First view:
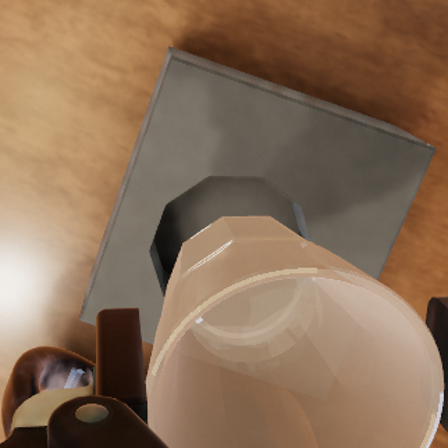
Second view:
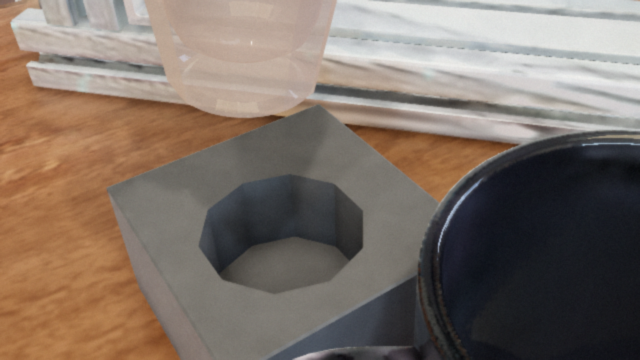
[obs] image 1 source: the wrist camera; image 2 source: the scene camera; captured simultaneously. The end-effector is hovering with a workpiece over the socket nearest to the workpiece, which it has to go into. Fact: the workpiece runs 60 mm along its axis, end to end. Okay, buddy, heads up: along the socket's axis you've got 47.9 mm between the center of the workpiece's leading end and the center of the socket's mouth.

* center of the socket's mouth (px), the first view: [231, 253]
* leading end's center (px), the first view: [241, 282]
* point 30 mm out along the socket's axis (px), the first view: [240, 284]
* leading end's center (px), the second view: [244, 78]
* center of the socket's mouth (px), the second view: [282, 228]
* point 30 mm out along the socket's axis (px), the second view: [274, 144]
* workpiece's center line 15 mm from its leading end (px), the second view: [243, 20]
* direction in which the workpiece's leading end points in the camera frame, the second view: [-0.07, 0.77, 0.64]
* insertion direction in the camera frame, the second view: [0.03, 0.76, 0.65]
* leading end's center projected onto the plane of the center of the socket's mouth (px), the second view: [262, 221]
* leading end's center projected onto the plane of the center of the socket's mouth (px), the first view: [226, 231]
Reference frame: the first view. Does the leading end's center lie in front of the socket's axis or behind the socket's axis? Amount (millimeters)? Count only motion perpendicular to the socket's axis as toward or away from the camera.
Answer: in front, 6.6 mm
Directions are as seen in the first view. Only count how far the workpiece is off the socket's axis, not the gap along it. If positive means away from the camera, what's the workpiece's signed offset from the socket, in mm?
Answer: -6.6 mm
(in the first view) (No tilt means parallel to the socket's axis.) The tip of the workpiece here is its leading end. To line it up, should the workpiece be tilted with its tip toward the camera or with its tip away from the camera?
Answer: Tilt it 5.0° with its tip away from the camera.
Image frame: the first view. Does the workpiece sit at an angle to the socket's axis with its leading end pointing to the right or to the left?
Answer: left
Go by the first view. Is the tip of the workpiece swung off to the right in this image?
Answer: No.
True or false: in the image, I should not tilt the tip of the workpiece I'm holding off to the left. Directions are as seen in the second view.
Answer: True
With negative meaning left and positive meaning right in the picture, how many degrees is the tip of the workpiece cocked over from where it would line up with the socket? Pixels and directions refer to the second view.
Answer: -5.6°
